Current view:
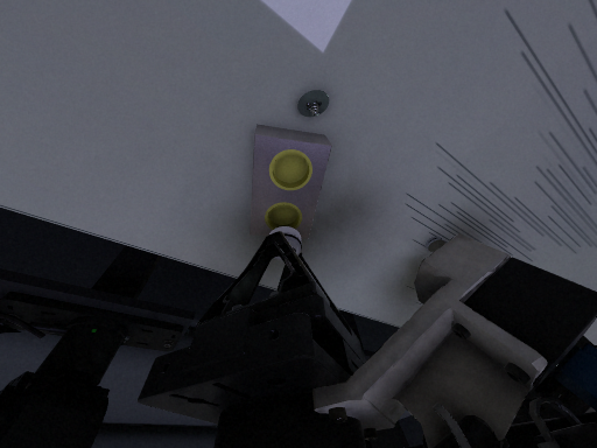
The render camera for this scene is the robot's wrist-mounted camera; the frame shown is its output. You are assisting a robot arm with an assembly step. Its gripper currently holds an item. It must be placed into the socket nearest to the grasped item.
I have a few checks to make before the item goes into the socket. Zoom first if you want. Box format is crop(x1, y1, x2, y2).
crop(230, 170, 350, 290)
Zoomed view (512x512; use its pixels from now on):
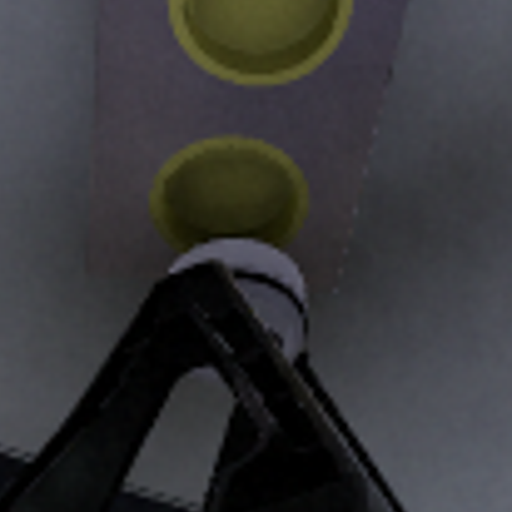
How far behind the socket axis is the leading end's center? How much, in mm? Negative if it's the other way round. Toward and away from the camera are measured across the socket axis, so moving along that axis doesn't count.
6.3
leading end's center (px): [234, 292]
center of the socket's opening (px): [229, 204]
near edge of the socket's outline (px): [226, 146]
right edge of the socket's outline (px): [298, 201]
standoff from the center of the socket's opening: 20.1 mm
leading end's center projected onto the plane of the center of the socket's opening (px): [230, 229]
